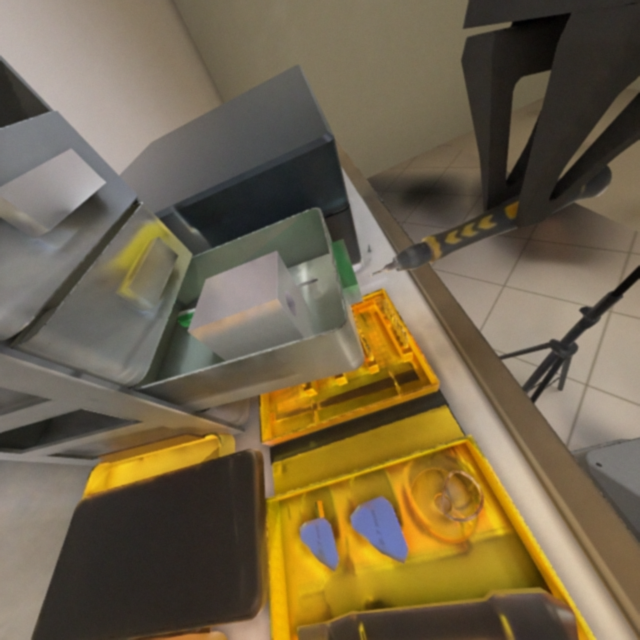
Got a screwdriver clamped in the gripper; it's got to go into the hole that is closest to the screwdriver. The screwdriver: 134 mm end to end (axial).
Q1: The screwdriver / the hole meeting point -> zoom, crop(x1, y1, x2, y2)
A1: crop(210, 120, 490, 400)
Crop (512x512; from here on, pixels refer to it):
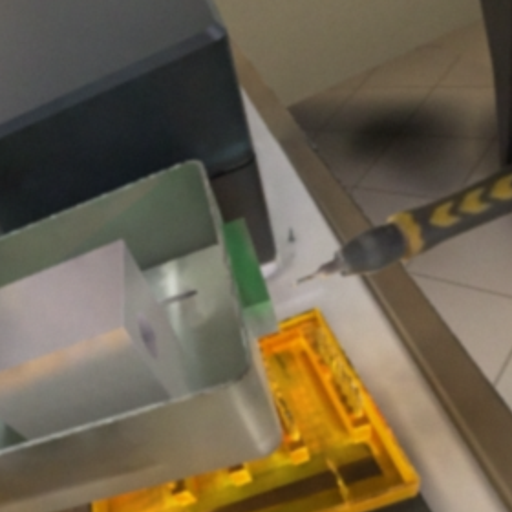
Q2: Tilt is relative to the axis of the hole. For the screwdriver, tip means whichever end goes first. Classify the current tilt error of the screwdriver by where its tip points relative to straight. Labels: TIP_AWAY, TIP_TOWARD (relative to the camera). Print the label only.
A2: TIP_TOWARD
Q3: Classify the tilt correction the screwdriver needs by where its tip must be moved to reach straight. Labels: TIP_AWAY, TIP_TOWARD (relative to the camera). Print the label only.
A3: TIP_AWAY
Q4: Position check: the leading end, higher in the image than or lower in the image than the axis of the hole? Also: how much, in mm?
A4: 0 mm
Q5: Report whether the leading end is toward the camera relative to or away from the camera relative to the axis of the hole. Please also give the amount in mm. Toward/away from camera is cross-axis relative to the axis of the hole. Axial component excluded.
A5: Can't tell exactly from this view: probably between 8 mm toward and 2 mm away. A closer look or another angle would help.
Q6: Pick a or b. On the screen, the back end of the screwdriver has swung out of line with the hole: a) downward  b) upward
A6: b
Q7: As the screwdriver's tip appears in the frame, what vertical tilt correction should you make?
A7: Tip tilted up
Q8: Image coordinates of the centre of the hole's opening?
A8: (148, 336)
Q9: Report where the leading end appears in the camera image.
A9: (291, 285)
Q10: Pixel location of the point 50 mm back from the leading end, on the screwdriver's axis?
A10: (438, 222)
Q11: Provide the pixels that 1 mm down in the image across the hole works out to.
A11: 3.0
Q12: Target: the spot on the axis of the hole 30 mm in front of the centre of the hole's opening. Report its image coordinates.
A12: (232, 306)
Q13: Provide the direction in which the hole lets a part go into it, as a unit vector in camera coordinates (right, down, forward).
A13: [-0.94, 0.32, 0.16]
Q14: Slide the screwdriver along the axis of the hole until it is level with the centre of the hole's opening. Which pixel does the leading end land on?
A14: (149, 336)
